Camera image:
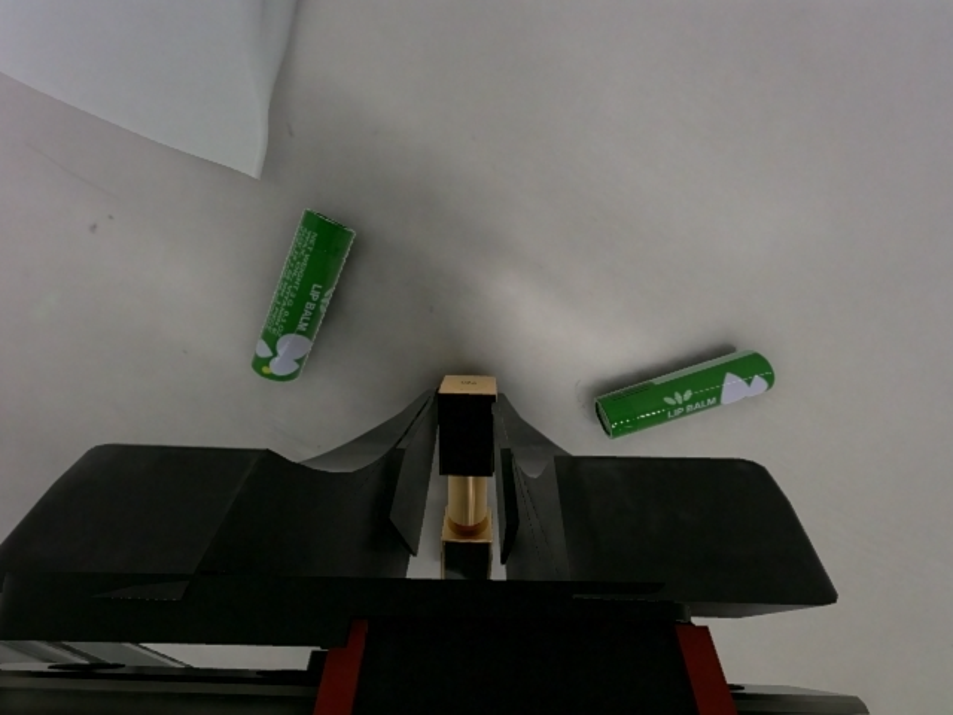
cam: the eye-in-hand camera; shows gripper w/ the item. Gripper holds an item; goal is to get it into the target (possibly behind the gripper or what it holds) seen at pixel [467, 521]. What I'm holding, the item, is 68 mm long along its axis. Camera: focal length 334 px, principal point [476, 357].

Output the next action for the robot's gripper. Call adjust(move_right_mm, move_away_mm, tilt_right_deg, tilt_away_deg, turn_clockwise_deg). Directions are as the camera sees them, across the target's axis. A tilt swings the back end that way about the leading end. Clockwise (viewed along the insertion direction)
adjust(0.2, 1.6, 1, 1, 0)
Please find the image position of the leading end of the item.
[467, 521]
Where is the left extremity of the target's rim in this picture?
[447, 520]
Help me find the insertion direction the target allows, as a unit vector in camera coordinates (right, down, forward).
[-0.03, 0.97, 0.23]
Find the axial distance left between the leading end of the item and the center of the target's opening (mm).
1 mm
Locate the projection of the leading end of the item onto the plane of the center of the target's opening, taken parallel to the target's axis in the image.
[467, 523]
